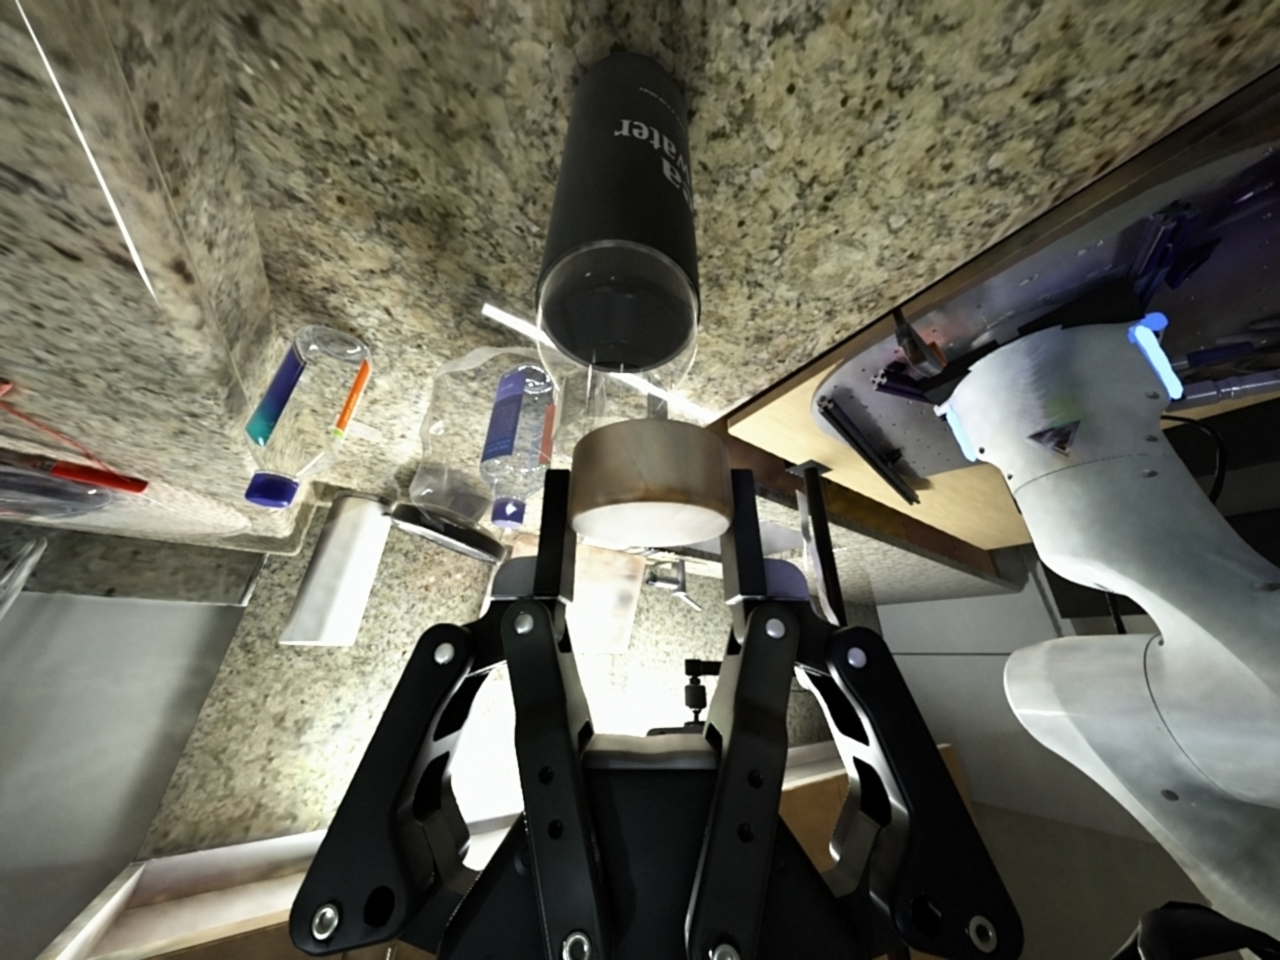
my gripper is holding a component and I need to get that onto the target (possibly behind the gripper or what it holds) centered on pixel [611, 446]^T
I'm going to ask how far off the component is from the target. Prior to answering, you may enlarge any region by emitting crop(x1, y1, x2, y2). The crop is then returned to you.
crop(440, 200, 880, 640)
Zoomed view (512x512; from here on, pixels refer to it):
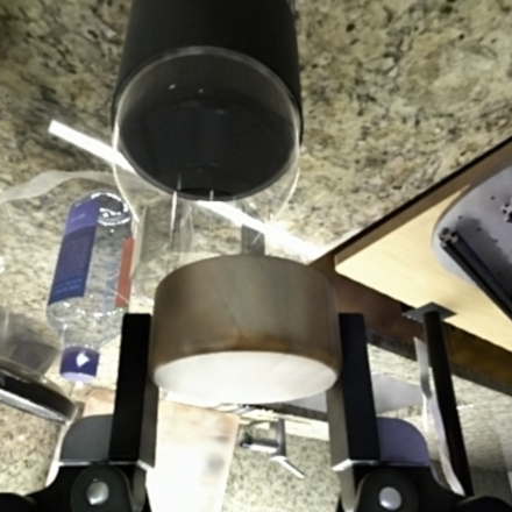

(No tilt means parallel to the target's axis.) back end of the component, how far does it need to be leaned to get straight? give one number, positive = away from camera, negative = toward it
-2°

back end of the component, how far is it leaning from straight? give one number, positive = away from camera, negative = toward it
+2°

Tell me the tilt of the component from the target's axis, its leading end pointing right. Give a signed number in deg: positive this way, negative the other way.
-1

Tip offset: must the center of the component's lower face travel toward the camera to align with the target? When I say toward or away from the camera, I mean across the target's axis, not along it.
No

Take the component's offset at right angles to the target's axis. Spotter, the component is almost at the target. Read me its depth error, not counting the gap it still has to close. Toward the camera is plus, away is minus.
+14.0 mm
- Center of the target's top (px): [199, 287]
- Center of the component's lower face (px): [244, 301]
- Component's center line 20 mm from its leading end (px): [244, 370]
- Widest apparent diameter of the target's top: 136 px
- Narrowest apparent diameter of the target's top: 68 px
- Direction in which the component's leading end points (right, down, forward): [0.01, -0.92, 0.40]
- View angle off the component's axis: 63°
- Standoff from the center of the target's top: 12.2 mm
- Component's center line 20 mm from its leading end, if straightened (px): [244, 369]
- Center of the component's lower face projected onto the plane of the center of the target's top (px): [244, 264]
